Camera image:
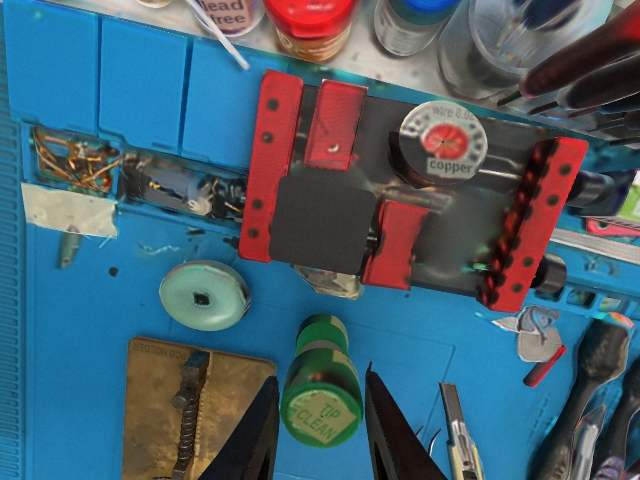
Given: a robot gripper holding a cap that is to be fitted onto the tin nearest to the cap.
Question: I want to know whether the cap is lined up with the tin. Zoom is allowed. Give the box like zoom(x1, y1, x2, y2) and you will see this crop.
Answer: zoom(230, 260, 400, 430)
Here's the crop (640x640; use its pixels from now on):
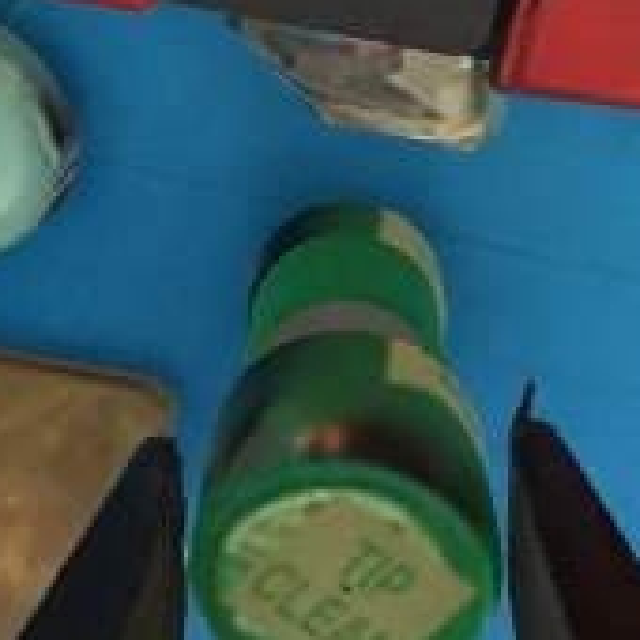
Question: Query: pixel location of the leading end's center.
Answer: x=347, y=453
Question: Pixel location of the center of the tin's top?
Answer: x=345, y=385
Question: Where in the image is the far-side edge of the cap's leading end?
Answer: x=345, y=571
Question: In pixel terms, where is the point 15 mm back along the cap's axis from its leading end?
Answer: x=345, y=569
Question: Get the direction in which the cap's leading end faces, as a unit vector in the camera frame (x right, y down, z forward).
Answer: [0.02, -0.17, 0.99]
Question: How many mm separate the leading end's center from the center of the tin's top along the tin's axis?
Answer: 15.3 mm
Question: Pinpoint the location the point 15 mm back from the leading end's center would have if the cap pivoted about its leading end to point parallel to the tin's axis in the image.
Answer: x=346, y=572
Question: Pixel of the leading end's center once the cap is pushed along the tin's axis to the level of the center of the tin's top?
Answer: x=347, y=362
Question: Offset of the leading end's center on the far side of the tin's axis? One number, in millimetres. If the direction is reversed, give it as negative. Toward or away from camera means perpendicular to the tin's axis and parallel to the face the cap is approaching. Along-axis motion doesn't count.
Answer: -3.2
